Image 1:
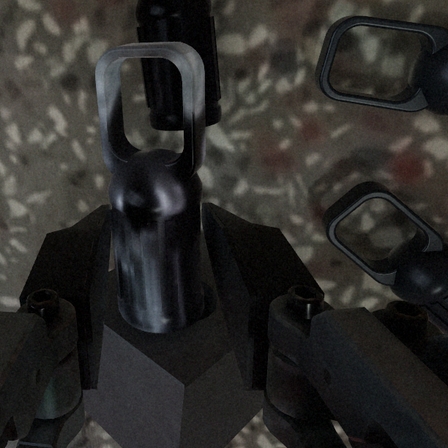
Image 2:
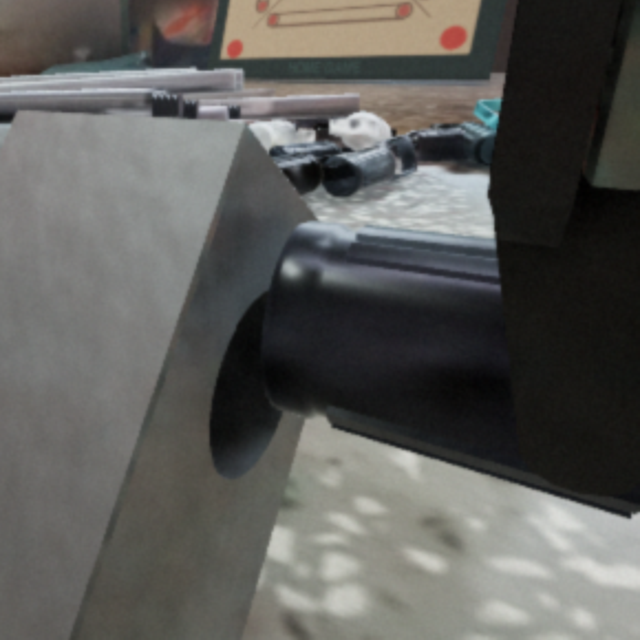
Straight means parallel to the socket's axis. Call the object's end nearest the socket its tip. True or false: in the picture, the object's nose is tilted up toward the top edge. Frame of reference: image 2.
False
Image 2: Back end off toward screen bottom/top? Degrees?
Toward screen top, 4°
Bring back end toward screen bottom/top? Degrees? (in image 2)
Toward screen bottom, 4°
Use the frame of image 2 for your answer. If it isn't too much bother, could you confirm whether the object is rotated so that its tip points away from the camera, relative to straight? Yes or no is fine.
No
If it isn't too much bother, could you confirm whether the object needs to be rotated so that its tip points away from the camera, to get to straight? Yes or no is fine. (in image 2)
Yes
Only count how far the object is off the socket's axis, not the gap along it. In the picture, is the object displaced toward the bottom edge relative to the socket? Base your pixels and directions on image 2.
No
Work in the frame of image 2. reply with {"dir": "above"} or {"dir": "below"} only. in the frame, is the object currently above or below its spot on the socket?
{"dir": "above"}
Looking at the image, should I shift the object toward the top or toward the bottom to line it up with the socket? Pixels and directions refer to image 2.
Shift it toward the bottom of the image.
